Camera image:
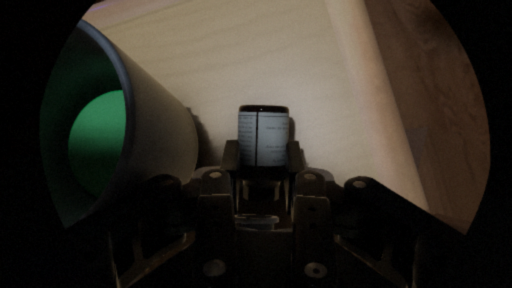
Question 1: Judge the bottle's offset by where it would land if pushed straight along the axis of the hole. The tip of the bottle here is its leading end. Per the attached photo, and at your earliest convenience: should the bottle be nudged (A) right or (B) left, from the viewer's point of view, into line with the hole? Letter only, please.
B
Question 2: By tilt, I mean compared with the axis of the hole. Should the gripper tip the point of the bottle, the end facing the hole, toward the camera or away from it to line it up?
Toward the camera
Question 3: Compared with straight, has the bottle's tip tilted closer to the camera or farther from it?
Farther from the camera.
